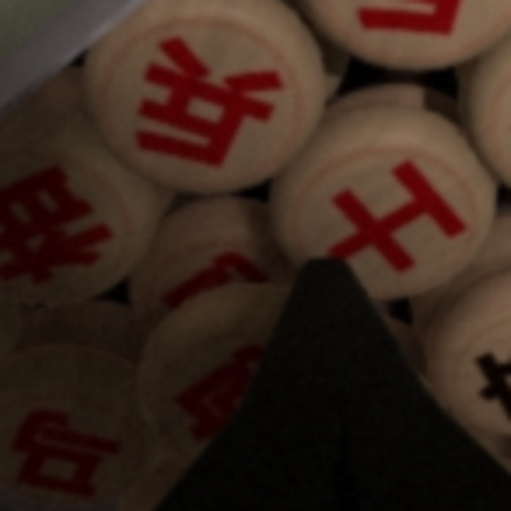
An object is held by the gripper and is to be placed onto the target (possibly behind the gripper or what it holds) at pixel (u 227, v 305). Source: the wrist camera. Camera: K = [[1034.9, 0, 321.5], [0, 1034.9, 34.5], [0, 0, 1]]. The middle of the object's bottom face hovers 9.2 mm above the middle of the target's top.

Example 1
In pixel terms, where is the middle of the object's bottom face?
[252, 361]
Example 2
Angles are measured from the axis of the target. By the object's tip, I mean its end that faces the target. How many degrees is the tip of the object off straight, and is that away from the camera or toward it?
7°, away from the camera
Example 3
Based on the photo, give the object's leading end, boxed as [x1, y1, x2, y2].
[150, 276, 353, 440]
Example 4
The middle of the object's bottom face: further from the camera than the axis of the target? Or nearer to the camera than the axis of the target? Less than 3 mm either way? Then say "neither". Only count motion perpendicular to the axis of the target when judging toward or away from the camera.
neither
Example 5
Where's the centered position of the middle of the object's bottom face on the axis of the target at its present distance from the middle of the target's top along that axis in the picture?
[223, 359]
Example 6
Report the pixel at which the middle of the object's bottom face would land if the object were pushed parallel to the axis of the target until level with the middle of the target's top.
[254, 308]
